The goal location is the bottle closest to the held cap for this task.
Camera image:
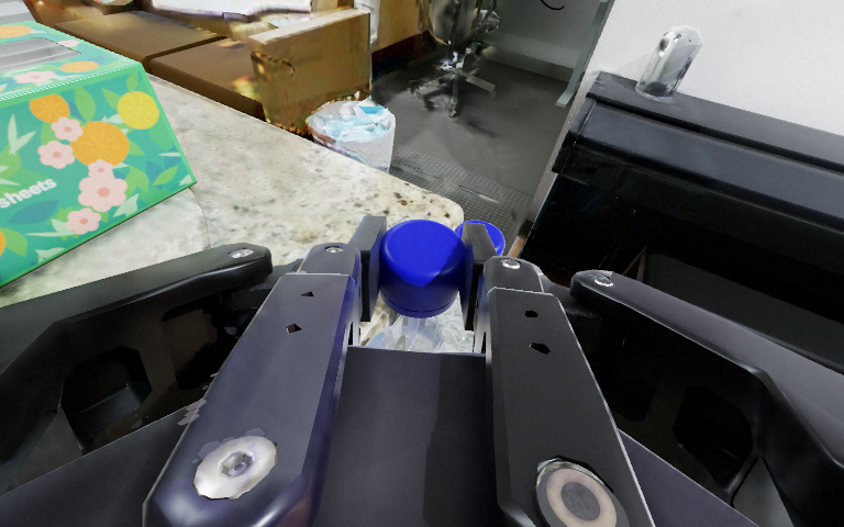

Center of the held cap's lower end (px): (418, 284)
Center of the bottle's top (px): (416, 335)
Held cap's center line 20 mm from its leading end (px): (423, 245)
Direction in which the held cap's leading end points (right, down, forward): [-0.10, 0.66, 0.74]
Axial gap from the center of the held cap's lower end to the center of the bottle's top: 30.8 mm
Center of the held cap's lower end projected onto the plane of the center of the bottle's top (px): (412, 328)
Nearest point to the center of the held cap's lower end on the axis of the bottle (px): (423, 291)
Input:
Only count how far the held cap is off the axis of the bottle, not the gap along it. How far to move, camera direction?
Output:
2.6 mm toward the camera.
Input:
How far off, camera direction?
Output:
2.6 mm too far from the camera.
